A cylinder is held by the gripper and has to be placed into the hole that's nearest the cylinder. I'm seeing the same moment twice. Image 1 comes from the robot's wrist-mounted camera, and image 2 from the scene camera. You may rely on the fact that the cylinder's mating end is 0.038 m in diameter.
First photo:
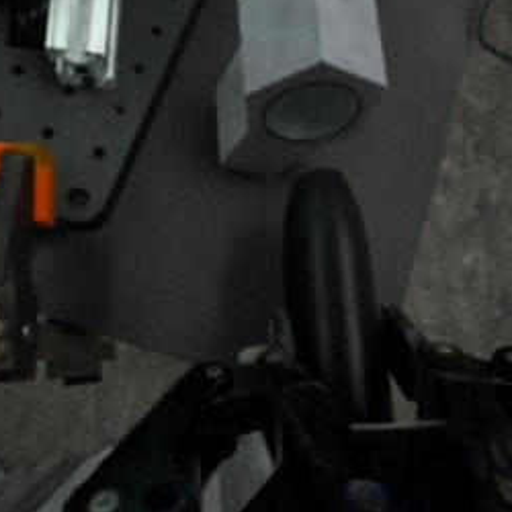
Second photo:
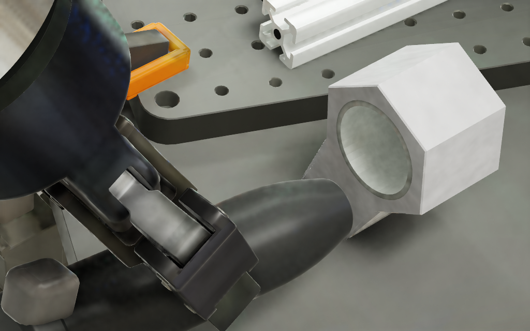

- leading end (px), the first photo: (318, 181)
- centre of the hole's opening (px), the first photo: (311, 115)
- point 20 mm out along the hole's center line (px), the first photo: (315, 158)
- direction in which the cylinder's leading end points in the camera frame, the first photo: [-0.06, -0.96, 0.27]
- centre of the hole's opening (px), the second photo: (373, 150)
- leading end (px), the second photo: (334, 207)
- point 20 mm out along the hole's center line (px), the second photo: (336, 171)
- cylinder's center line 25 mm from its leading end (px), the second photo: (286, 228)
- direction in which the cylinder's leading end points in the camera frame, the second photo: [0.76, -0.32, 0.56]
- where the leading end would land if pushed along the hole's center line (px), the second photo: (376, 182)
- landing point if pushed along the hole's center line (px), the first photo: (313, 134)
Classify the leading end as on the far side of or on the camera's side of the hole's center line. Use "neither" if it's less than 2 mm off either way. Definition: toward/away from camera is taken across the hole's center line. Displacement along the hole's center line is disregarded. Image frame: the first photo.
far side
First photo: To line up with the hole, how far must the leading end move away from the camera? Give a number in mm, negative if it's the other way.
-15.2
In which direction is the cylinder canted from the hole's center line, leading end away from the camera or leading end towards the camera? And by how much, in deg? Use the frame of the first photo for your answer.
6° away
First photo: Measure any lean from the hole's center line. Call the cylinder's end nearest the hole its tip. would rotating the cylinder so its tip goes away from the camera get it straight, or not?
no
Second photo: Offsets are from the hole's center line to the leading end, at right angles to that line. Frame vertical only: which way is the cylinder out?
Toward the bottom
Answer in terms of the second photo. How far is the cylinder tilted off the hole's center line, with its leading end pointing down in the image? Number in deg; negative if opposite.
5
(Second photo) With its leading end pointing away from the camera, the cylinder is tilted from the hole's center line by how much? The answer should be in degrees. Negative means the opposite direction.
4
